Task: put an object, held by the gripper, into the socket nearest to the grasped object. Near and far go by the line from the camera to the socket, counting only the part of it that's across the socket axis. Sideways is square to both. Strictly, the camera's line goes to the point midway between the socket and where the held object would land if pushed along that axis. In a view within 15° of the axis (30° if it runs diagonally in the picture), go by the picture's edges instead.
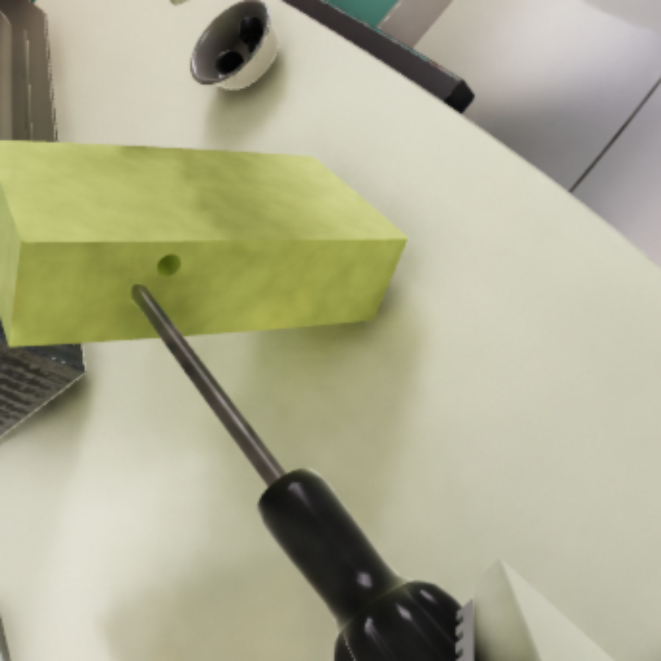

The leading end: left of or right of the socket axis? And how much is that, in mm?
left, 9.1 mm

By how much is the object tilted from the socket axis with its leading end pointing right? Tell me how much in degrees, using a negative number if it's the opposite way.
-4

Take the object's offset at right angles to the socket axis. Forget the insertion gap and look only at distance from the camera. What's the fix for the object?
Move it away from the camera.

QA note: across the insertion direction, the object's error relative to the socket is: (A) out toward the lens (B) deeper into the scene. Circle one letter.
A
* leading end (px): (128, 278)
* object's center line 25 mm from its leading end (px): (177, 345)
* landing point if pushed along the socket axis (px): (125, 273)
